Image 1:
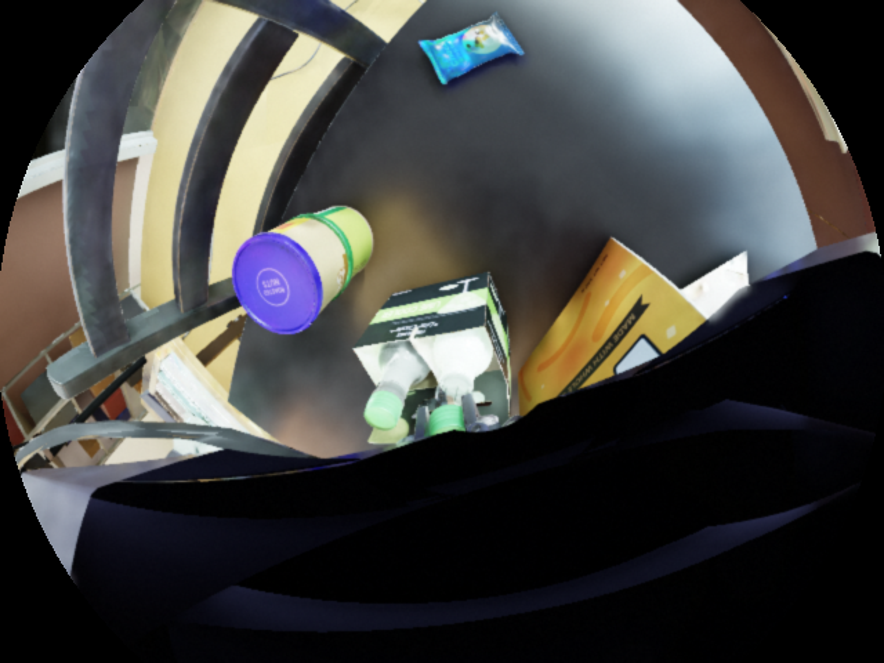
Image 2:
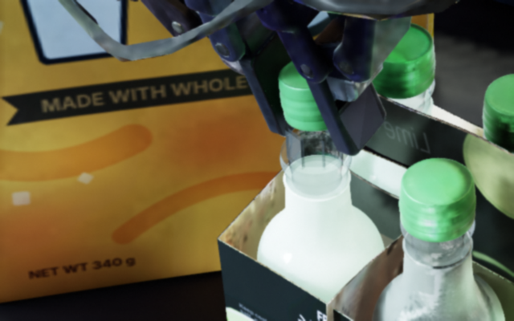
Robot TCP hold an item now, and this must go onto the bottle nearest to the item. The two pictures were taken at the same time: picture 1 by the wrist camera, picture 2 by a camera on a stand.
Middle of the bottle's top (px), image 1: (450, 411)
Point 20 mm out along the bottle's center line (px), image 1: (445, 434)
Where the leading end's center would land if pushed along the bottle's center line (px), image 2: (320, 119)
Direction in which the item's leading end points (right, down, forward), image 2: [0.17, 0.83, 0.53]
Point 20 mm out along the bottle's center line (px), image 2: (311, 79)
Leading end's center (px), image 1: (449, 417)
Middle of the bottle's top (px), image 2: (313, 122)
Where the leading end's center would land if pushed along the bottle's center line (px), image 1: (450, 414)
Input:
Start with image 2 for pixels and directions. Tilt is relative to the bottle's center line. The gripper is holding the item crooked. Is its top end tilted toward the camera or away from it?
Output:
away
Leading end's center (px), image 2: (320, 113)
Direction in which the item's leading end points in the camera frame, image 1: [-0.05, -0.52, 0.86]
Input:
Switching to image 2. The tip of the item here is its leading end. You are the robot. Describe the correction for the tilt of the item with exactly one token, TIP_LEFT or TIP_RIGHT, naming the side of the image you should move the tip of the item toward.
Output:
TIP_LEFT
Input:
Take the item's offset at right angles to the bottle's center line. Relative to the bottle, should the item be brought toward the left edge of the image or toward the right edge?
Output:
It should be brought toward the left edge.
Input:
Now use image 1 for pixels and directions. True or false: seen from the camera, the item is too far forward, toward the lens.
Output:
False
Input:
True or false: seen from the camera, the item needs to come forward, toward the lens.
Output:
True
